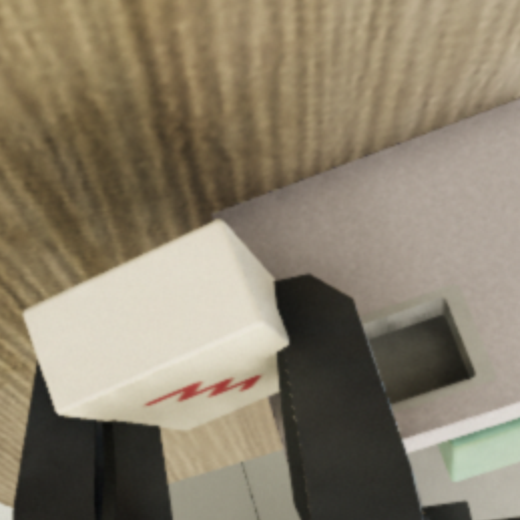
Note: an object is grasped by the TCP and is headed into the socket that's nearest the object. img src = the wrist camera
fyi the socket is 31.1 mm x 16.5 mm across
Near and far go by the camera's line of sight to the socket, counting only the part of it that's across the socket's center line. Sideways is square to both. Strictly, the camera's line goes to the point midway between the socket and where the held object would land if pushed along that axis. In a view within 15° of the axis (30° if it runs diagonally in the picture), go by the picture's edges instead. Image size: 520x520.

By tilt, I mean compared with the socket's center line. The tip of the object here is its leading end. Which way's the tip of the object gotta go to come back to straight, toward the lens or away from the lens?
Toward
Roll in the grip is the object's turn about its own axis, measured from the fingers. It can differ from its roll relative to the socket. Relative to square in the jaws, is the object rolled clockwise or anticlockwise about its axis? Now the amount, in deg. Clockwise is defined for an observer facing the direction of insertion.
Anticlockwise, 13 deg
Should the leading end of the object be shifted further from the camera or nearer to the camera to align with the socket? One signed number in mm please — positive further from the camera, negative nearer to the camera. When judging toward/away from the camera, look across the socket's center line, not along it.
-12
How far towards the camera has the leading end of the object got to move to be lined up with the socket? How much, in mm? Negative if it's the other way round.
12
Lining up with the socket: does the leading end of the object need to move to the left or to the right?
Right
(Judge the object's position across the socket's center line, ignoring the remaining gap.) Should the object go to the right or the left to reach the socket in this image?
The right
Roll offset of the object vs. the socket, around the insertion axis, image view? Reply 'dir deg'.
ccw 4
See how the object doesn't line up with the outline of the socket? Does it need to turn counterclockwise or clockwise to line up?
clockwise
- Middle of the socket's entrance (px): (380, 362)
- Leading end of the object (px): (240, 367)
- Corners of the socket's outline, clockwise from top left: (289, 349), (444, 296), (477, 376), (315, 429)
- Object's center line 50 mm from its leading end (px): (163, 328)
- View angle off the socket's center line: 15 deg
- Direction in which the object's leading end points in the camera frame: [0.24, 0.14, 0.96]
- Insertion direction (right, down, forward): [0.25, 0.28, 0.93]
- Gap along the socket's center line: 3 mm
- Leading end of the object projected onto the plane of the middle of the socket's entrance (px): (243, 370)
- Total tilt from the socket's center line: 8 deg
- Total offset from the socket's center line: 26 mm
